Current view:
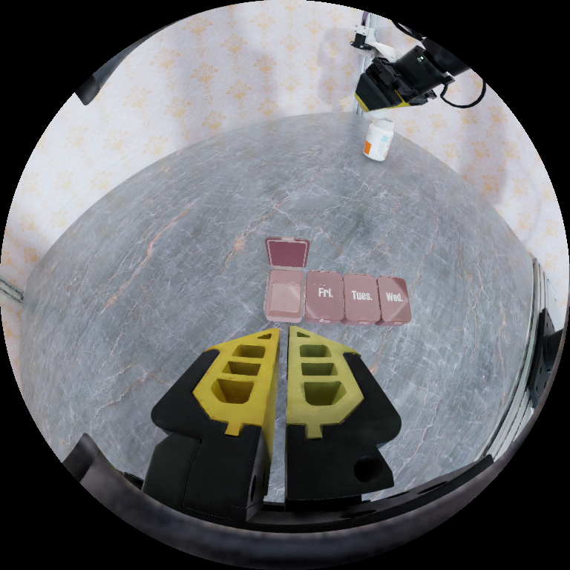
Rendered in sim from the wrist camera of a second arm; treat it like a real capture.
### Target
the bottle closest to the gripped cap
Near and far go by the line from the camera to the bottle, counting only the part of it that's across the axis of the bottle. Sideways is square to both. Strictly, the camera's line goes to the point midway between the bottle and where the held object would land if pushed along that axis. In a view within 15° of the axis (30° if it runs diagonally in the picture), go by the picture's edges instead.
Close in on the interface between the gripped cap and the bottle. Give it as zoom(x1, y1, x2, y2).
zoom(320, 70, 420, 170)
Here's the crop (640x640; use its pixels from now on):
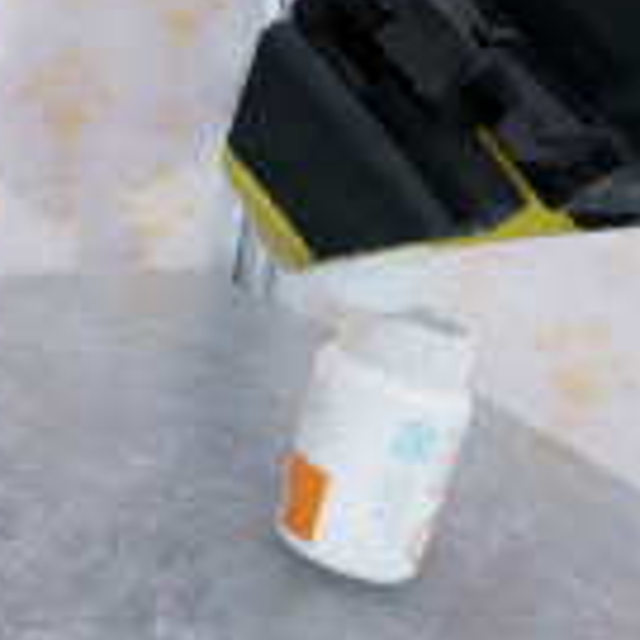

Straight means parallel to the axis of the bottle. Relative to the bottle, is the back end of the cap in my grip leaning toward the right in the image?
Yes

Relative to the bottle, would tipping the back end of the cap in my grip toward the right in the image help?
No

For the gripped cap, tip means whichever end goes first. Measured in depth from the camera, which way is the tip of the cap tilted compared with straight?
Away from the camera

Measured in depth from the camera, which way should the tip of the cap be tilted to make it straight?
Toward the camera
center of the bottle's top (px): (414, 312)
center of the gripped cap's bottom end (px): (339, 264)
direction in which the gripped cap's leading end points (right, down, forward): [-0.09, 0.11, 0.99]
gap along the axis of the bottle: 8.6 mm
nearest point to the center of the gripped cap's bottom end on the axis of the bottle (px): (421, 285)
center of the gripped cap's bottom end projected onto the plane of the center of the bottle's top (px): (332, 291)
